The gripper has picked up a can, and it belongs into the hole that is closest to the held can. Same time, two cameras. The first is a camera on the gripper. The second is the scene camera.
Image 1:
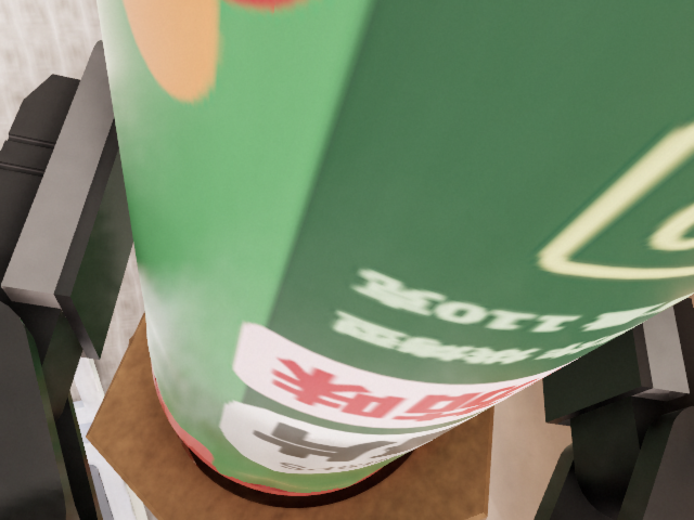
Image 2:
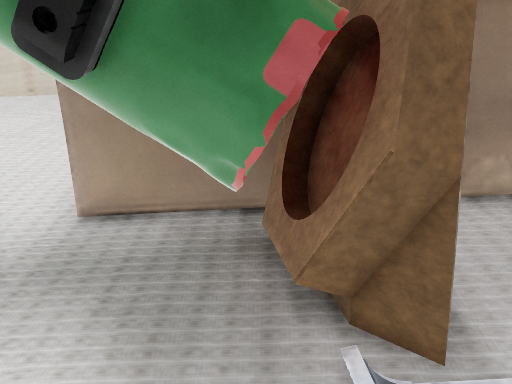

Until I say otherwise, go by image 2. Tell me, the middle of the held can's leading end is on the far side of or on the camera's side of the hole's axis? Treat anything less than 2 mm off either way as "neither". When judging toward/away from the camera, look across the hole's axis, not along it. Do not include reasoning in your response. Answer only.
neither
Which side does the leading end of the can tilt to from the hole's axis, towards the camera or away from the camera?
towards
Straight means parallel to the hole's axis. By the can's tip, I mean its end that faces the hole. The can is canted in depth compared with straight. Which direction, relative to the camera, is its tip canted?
Toward the camera
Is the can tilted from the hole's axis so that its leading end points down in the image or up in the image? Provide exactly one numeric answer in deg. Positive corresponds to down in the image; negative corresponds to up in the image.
13
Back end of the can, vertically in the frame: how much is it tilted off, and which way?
13°, up
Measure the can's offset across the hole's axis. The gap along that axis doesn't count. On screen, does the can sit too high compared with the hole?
Yes
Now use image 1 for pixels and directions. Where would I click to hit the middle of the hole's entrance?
(304, 365)
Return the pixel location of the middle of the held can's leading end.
(298, 346)
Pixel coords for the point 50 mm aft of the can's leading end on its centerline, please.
(349, 245)
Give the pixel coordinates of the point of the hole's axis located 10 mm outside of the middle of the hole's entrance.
(299, 346)
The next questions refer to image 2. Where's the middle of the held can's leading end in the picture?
(293, 106)
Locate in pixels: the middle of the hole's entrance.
(323, 118)
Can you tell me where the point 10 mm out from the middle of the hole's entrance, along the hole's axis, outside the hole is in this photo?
(295, 109)
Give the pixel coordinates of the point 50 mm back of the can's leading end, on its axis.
(160, 21)
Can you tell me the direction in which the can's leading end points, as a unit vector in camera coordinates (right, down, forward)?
[0.85, 0.53, 0.06]
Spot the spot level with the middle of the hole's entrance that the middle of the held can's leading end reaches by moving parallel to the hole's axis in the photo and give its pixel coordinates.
(324, 116)
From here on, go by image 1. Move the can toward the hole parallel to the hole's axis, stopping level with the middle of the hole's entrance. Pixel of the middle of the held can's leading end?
(303, 367)
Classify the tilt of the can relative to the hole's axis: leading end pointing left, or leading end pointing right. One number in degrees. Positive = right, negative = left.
-14
